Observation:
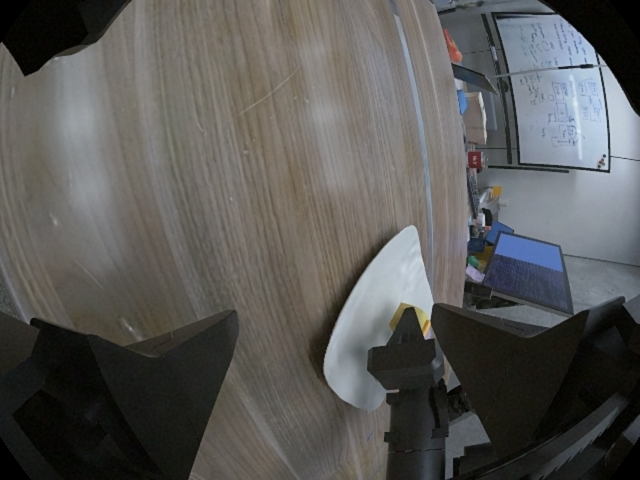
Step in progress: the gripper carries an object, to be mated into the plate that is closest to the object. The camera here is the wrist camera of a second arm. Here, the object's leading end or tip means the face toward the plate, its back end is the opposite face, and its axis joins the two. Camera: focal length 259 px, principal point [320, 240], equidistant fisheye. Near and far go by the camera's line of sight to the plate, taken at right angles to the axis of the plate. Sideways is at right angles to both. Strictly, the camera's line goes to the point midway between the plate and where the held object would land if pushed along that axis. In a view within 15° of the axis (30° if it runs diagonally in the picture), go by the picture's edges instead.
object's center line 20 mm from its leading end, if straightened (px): [414, 330]
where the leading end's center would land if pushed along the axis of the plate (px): [393, 323]
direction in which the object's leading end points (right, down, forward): [-0.71, -0.12, 0.70]
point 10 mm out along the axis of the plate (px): [396, 329]
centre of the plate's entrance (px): [389, 327]
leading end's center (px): [400, 326]
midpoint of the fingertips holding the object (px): [412, 321]
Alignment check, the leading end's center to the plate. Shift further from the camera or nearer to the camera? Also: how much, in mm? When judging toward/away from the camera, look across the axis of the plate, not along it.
Hard to tell from this view: somewhere between 16.0 mm nearer and 3.0 mm nearer. A closer look or another angle would help.
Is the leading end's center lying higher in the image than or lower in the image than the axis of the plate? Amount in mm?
5.7 mm higher
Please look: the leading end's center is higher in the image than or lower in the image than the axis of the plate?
higher
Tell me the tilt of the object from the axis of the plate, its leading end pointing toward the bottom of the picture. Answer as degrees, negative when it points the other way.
0
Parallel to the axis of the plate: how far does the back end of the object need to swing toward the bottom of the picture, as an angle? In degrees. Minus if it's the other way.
0
